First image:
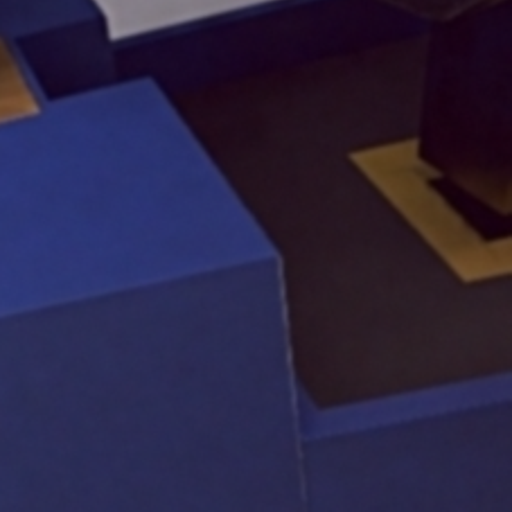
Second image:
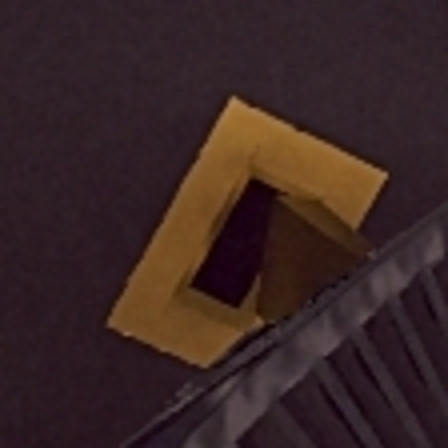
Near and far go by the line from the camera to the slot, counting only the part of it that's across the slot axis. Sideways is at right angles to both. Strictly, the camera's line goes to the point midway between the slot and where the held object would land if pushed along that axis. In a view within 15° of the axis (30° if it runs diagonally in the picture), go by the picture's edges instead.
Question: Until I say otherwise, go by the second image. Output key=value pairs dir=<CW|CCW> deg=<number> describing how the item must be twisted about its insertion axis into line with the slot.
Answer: dir=CW deg=18
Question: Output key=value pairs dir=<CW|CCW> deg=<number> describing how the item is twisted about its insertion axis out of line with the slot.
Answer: dir=CCW deg=18
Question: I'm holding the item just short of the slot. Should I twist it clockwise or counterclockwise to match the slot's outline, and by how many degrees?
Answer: Clockwise, 18 degrees.
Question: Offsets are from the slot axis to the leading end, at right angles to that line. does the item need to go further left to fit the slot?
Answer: yes
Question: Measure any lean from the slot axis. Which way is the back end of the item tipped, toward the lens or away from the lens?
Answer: Toward the lens
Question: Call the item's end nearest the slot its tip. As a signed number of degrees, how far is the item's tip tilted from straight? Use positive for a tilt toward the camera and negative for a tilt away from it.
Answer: -5°
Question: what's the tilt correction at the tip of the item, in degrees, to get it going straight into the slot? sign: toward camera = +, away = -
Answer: +5°
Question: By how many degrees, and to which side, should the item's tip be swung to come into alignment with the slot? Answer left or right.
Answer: 7 degrees, right
